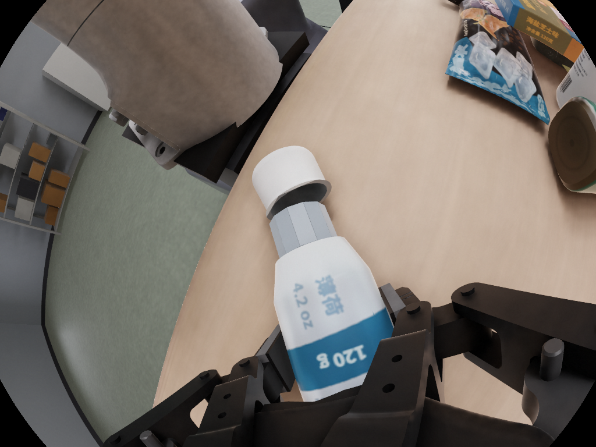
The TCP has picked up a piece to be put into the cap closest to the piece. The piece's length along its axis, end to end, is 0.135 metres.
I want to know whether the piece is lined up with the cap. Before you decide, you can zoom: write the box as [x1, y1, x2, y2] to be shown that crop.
[130, 97, 480, 447]
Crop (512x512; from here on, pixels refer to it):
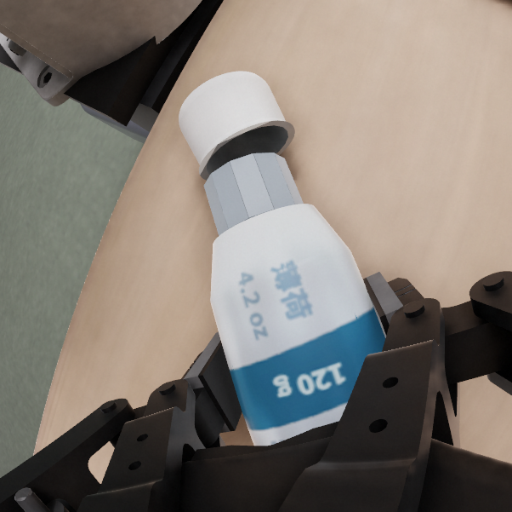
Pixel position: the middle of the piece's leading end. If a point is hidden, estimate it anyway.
(245, 176)
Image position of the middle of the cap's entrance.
(248, 153)
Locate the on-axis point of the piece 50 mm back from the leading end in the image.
(291, 303)
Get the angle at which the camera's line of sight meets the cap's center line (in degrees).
67 degrees
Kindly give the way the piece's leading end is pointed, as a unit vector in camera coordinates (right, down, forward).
[-0.31, -0.86, 0.41]
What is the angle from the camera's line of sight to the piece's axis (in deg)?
65 degrees
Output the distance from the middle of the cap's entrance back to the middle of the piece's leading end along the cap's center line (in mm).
7 mm
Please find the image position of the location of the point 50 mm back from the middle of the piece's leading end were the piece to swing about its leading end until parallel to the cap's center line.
(304, 297)
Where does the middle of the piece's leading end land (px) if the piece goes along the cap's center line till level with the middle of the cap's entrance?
(238, 162)
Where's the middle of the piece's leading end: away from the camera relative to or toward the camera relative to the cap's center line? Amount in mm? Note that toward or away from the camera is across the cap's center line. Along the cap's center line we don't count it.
away, 3 mm
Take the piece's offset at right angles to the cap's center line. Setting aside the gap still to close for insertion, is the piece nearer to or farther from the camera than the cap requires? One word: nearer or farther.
farther
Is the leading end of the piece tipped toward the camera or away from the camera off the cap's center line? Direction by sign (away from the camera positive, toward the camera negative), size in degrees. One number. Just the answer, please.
5
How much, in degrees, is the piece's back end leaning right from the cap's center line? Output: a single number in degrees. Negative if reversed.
-6
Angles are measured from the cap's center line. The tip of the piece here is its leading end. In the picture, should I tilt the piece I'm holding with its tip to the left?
Yes
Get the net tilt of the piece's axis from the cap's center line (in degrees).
8 degrees
